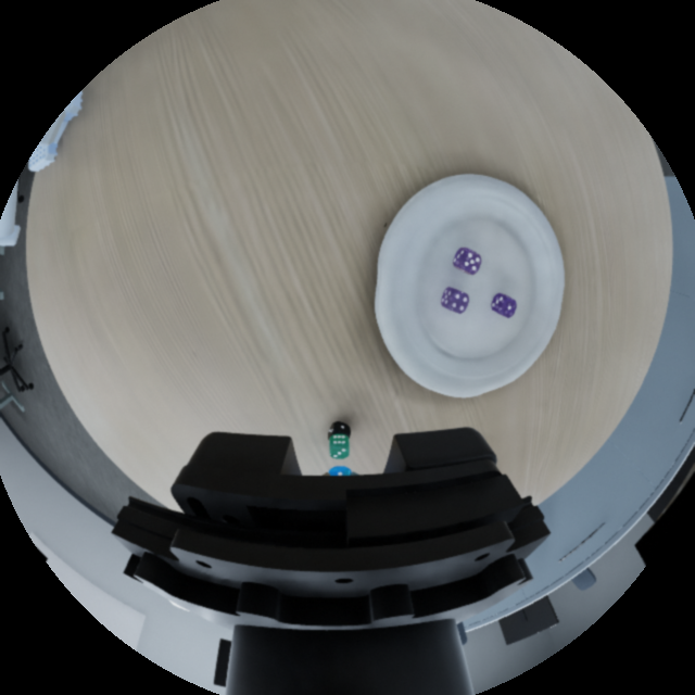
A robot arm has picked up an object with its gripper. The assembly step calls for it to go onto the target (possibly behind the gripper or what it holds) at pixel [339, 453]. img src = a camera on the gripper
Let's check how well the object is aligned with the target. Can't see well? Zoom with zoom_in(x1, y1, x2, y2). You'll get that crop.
zoom_in(280, 400, 390, 510)
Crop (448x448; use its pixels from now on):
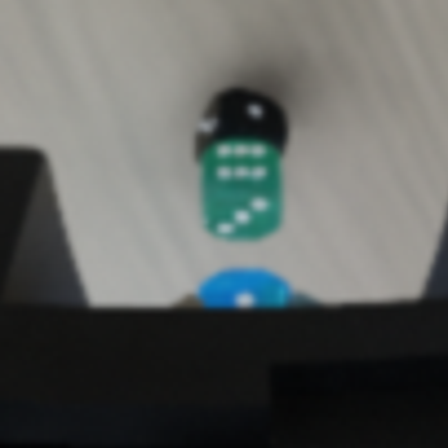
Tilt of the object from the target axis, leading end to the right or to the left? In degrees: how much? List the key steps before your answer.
Leading end at [244, 294]
10 mm back along its center line: [245, 343]
If it were straight, that would be at [245, 342]
The difference has a component of 0.1 px to the left
At about 6.78 px/mm, that's 0.1 / 6.78 = 0.0 mm
Its rear end leans asin(0.0 / 10) = 0° that way
Final answer: 0°
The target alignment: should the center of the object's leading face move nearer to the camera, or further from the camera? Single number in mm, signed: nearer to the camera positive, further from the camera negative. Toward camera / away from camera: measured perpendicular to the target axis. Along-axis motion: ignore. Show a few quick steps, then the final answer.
Leading end at [244, 294], target at [242, 216]
Gap along the axis ≈ 21.3 mm
Pushed straight on, it lands at [241, 203]
Its miss has a component of 13.6 px nearer to the camera
Scale that way ≈ 4.03 px/mm
Offset = 13.6 / 4.03 = 3.4 mm
Final answer: -3.4
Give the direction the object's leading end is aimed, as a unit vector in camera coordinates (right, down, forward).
[-0.04, -0.37, 0.93]
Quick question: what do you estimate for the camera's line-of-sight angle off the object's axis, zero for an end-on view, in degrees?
50°
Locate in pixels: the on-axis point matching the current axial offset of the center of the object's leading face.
[245, 307]
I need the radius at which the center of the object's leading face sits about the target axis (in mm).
3.4 mm
